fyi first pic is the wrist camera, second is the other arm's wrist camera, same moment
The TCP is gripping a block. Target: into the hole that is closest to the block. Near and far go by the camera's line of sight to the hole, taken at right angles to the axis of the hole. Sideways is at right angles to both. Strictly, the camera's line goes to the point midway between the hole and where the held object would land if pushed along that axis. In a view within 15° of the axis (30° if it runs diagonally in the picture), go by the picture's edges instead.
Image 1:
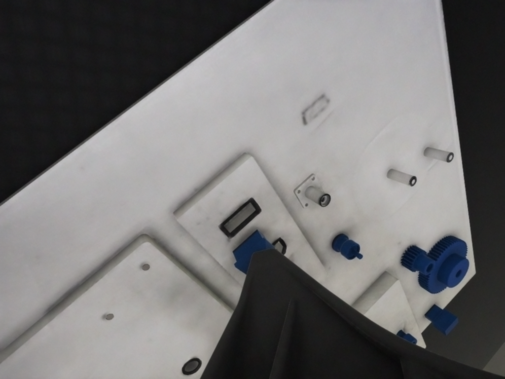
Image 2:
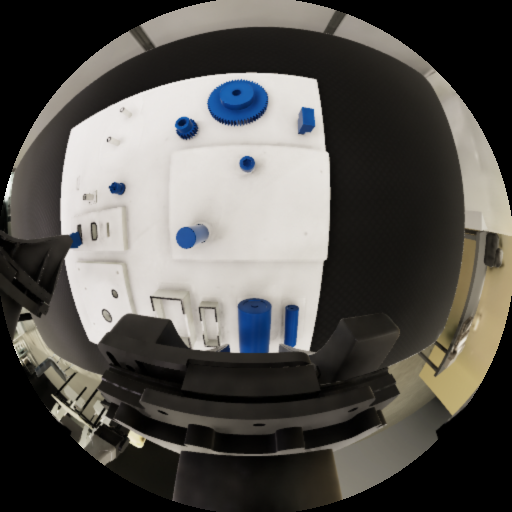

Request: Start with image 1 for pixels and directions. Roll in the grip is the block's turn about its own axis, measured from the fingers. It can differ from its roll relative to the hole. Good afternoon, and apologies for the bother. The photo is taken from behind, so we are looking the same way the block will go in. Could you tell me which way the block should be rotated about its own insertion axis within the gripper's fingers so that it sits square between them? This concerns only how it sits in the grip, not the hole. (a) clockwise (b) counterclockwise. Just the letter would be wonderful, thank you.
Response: a
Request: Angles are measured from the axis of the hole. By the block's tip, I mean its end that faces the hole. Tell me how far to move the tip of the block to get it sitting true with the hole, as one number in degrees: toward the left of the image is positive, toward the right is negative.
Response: 10°
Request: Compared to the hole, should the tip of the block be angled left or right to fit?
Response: Left.
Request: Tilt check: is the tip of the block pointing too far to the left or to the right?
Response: right
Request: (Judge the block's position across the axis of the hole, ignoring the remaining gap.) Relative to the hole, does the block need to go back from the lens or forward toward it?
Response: Forward toward the lens, 10.3 mm.
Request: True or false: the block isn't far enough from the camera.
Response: False
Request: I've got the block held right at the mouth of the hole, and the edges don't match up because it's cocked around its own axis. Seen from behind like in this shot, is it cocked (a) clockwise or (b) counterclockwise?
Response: b
